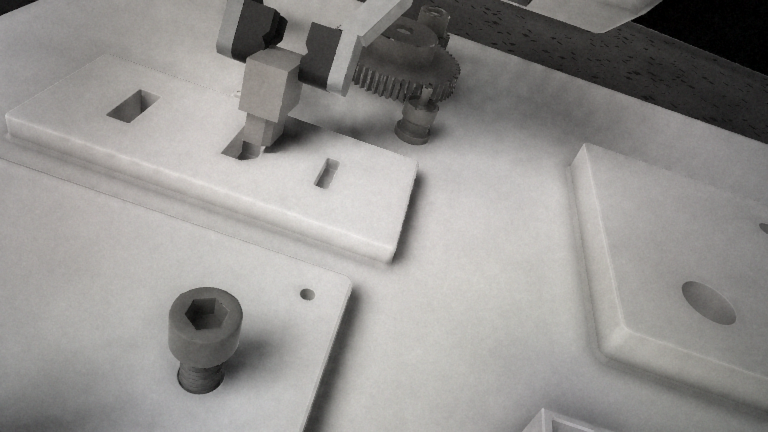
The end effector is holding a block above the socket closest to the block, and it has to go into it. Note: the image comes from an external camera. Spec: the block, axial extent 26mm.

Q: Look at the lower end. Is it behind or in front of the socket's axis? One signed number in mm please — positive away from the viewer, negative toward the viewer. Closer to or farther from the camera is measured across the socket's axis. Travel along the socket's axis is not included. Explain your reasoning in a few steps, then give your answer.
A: Lower end at (264, 135), socket at (247, 143)
Gap along the axis ≈ 2.3 mm
Pushed straight in, it lands at (263, 141)
Its miss has a component of 4.8 px away from the viewer
Scale that way ≈ 1.76 px/mm
Offset = 4.8 / 1.76 = 2.7 mm
=> 2.7

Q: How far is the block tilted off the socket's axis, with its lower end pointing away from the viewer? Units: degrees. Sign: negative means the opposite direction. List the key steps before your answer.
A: If it were straight, the block would be seen about 57° from end-on
It's seen about 66° from end-on
Its rear end leans 66 - 57 = 9° away from the viewer, so its lower end points toward the viewer
=> -9

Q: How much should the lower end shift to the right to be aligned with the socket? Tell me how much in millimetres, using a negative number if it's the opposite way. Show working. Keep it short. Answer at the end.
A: Lower end at (264, 135), socket at (247, 143)
Gap along the axis ≈ 2.3 mm
Pushed straight in, it lands at (263, 141)
Its miss has a component of 14.8 px to the right
Scale that way ≈ 3.22 px/mm
Offset = 14.8 / 3.22 = 4.6 mm
=> -4.6
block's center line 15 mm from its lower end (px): (272, 91)
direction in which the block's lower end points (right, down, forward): [-0.28, 0.83, 0.48]
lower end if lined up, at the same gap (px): (248, 137)
